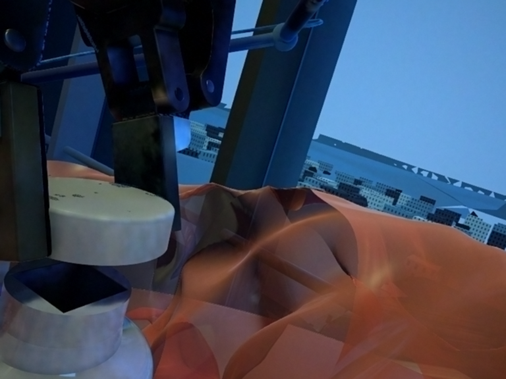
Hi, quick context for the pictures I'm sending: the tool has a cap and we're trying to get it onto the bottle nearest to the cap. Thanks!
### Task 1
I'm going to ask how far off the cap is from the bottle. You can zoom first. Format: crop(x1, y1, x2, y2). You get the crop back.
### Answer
crop(0, 89, 290, 379)
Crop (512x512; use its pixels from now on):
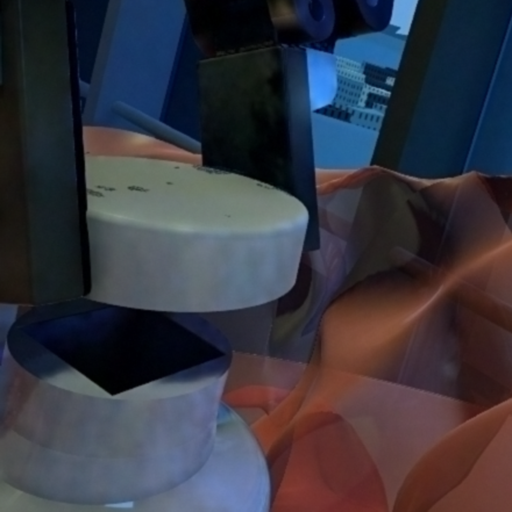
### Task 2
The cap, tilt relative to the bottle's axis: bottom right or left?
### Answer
Right
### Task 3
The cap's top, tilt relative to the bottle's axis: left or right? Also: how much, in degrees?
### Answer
4.0 degrees left
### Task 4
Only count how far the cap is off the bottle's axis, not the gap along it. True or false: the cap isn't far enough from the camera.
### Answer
False
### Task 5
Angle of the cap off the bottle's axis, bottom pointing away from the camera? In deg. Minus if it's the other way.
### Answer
-2.1
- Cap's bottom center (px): [167, 258]
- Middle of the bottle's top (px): [128, 341]
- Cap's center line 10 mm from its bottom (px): [178, 196]
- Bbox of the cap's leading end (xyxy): [15, 218, 295, 312]
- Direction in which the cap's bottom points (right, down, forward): [-0.23, 0.96, 0.15]
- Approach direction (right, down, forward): [-0.31, 0.94, 0.16]
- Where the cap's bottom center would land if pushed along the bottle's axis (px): [147, 333]
